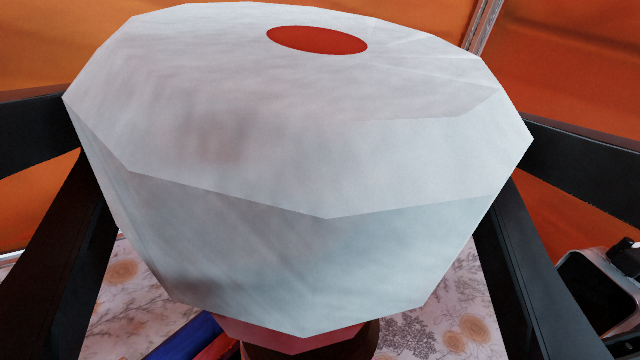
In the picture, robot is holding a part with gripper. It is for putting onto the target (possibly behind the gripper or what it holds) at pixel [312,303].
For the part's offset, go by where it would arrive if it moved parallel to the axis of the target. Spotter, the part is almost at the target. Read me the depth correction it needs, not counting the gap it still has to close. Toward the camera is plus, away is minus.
+5.3 mm
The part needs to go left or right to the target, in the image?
Right
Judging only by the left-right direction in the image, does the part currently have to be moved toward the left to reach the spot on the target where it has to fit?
No
